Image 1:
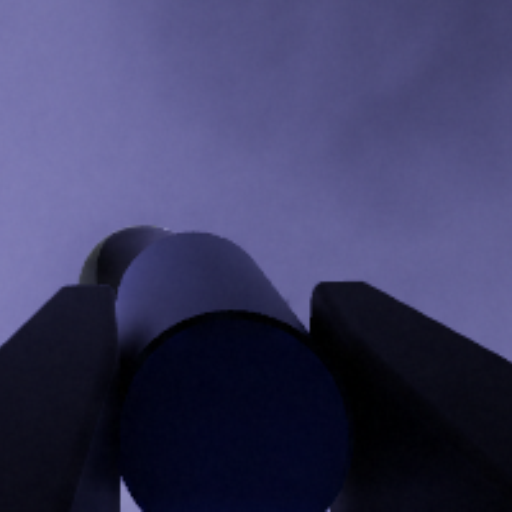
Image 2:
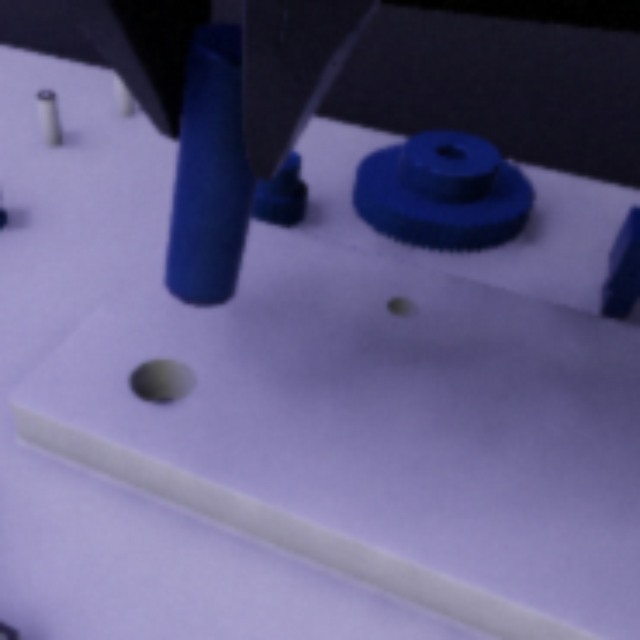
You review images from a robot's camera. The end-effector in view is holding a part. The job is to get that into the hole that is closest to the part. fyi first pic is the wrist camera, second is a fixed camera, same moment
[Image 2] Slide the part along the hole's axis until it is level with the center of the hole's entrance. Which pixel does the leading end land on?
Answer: (200, 382)

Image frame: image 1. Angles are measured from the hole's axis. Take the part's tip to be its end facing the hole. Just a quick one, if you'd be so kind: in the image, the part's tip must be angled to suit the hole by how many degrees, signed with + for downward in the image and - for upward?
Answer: -2°

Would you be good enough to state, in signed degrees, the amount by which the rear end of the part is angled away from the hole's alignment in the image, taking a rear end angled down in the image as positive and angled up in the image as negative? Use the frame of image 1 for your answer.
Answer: -2°

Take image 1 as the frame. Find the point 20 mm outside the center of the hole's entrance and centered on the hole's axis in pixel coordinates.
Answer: (122, 326)

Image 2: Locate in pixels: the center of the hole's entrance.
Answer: (163, 380)

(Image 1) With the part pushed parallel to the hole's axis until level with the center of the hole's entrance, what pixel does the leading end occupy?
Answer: (213, 265)

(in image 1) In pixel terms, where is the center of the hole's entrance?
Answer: (144, 293)

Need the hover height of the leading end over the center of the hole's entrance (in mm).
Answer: 28.4 mm

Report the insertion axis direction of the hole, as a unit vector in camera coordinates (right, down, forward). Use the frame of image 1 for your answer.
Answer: [0.16, 0.02, 0.99]

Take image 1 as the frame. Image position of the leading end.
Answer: (193, 309)

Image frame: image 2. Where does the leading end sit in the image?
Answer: (200, 285)

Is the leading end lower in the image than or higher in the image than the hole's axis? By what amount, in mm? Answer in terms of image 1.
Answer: higher, 3.8 mm

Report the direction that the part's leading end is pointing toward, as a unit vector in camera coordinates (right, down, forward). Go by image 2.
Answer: [-0.15, 0.61, 0.78]

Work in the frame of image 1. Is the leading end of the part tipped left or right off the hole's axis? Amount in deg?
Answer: left, 8°

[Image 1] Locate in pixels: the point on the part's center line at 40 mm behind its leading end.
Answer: (224, 400)

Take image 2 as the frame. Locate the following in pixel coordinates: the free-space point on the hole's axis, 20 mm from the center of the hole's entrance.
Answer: (159, 314)

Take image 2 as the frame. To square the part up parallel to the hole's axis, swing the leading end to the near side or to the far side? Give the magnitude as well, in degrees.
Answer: near side, 3°

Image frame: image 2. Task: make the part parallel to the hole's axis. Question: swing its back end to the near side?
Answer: no
